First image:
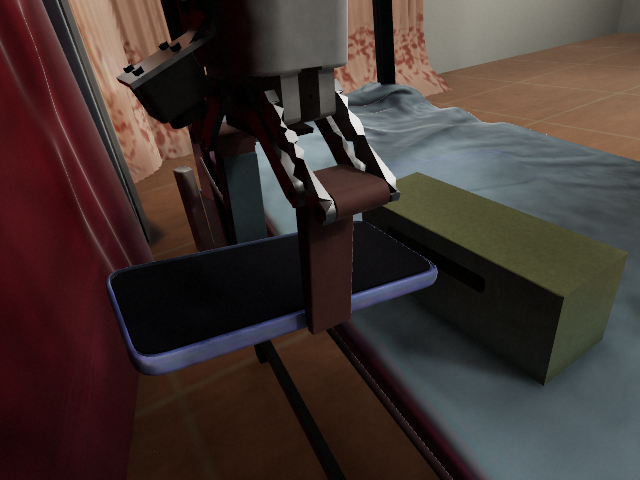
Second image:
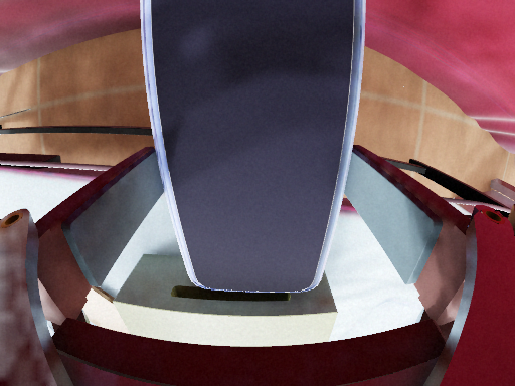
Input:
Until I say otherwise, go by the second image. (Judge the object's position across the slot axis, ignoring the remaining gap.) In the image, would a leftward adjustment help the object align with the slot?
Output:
Yes
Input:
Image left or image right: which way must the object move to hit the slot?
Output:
Image left
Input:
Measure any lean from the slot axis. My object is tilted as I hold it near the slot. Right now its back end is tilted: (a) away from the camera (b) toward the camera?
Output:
b
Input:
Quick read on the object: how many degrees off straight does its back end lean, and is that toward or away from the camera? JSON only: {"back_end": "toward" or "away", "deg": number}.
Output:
{"back_end": "toward", "deg": 11}
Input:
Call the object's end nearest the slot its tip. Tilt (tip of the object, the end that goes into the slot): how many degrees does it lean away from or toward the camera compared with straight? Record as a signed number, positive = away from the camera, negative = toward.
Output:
11°
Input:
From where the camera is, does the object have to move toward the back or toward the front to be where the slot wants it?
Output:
back
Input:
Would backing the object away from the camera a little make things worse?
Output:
No
